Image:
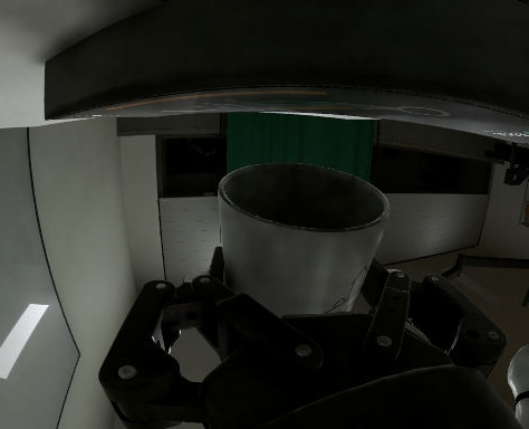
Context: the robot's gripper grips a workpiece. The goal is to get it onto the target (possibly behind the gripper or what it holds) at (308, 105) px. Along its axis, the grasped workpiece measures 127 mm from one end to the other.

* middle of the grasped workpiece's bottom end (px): (305, 186)
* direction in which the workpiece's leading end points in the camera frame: [0.02, -0.89, -0.46]
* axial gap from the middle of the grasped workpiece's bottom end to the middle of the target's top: 37.9 mm
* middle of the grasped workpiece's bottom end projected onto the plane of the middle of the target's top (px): (309, 108)

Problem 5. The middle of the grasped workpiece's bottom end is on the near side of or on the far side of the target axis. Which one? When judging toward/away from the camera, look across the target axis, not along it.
far side

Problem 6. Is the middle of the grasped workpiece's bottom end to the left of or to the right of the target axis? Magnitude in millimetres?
0.5 mm right

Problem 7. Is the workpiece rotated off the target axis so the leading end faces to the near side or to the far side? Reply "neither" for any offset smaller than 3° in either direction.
near side

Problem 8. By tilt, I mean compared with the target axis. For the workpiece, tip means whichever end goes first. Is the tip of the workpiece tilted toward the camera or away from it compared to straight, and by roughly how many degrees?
Toward the camera, 9°

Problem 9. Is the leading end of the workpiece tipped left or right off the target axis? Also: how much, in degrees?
3° right

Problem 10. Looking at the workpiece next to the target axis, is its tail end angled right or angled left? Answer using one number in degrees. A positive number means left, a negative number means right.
3
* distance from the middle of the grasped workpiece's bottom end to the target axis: 15.0 mm
